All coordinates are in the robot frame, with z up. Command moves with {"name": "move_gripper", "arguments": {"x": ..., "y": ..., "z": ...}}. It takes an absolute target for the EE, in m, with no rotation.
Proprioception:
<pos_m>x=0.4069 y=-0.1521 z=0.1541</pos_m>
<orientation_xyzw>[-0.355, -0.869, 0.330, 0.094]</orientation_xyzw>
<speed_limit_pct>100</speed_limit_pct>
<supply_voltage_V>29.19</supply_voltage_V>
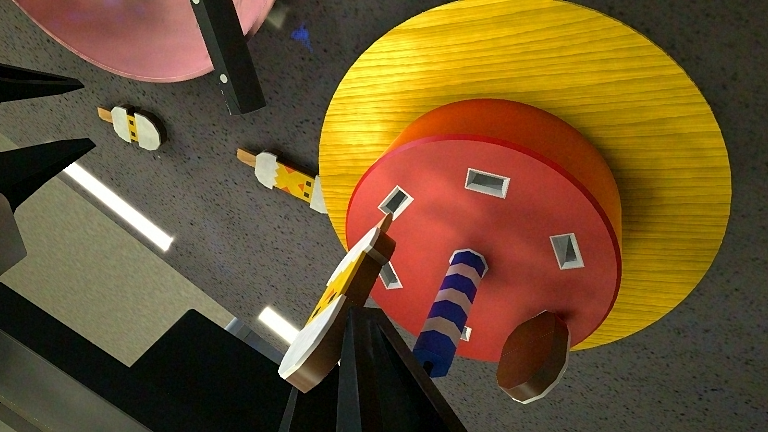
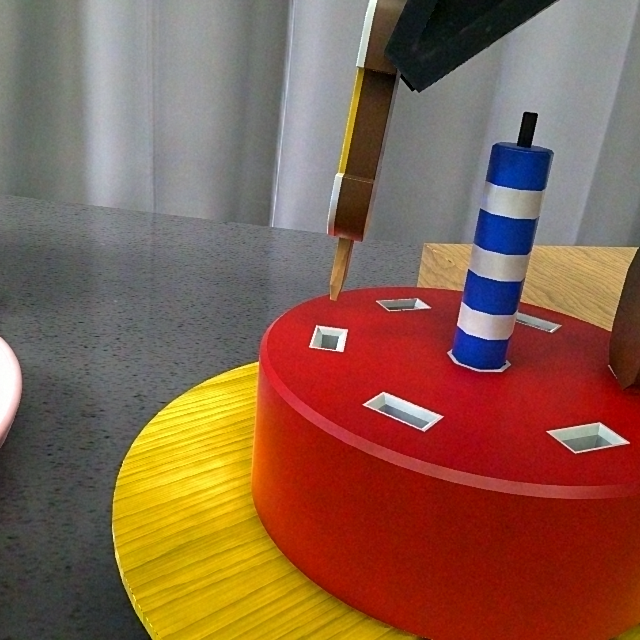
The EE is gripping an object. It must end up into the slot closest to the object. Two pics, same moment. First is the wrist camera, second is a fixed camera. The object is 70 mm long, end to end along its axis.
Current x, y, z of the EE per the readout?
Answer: x=0.4069 y=-0.1521 z=0.1541
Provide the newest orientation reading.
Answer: [-0.355, -0.869, 0.330, 0.094]
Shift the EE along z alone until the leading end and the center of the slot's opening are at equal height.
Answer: {"name": "move_gripper", "arguments": {"x": 0.4069, "y": -0.1521, "z": 0.1433}}
